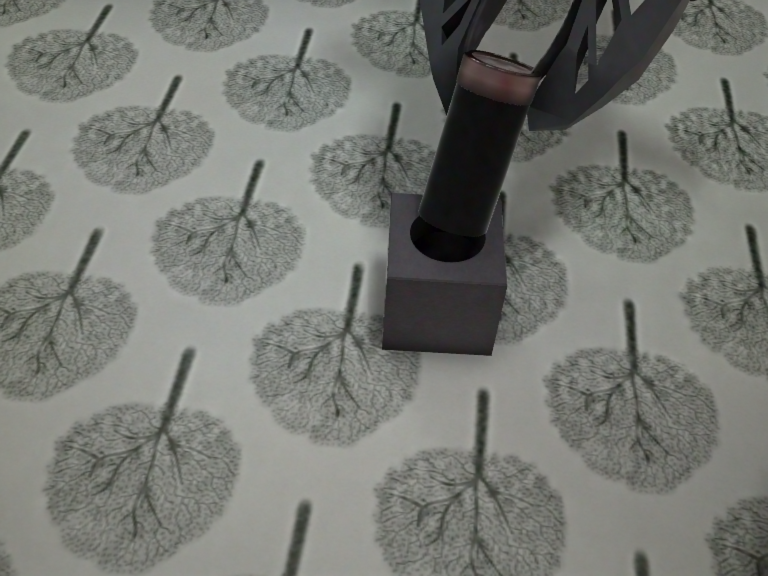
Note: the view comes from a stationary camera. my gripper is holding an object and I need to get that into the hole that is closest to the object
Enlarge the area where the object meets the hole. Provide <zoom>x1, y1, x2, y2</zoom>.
<zoom>270, 10, 620, 360</zoom>
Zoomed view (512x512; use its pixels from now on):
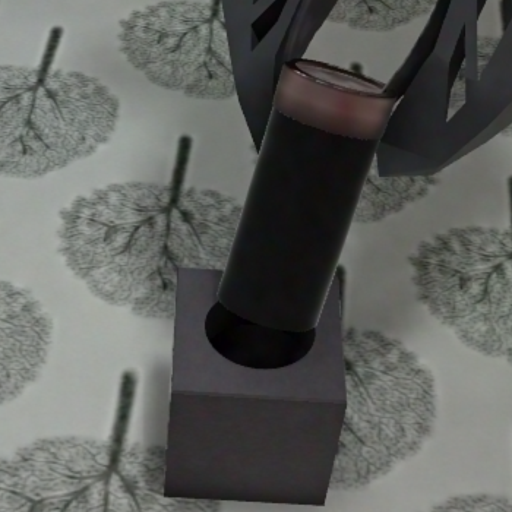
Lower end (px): (267, 307)
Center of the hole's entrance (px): (260, 328)
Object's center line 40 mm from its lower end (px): (330, 108)
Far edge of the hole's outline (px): (265, 290)
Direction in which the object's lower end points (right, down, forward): [-0.25, 0.87, 0.43]
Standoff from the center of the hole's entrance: 6 mm
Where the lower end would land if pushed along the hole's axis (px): (264, 329)
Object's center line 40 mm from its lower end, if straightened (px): (291, 140)

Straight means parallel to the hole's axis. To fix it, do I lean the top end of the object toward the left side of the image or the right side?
Left side

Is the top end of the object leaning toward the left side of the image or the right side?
Right side

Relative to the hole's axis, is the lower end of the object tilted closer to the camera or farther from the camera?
Closer
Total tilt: 25°
